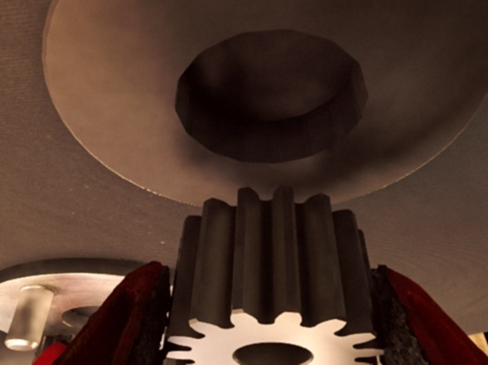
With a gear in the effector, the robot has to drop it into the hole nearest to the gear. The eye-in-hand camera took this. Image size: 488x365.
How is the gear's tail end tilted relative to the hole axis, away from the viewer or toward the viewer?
toward
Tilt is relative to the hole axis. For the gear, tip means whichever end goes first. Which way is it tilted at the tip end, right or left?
right
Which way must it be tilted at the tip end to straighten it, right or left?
left
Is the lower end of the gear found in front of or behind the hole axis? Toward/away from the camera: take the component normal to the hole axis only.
behind
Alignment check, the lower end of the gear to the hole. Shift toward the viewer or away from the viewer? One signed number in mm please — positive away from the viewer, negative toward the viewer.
-23.1
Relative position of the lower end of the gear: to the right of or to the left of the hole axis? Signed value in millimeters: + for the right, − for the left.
-1.8
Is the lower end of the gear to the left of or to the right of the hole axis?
left
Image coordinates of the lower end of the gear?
(271, 240)
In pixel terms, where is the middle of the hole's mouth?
(271, 107)
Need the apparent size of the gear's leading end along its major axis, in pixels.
182
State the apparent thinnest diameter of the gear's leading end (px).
98
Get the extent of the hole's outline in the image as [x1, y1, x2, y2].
[175, 30, 367, 163]
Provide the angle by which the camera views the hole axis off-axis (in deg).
47
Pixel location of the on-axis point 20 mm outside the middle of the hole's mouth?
(276, 181)
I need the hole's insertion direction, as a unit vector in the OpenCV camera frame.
[-0.02, -0.74, 0.67]
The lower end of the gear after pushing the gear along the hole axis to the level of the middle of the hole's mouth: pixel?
(267, 166)
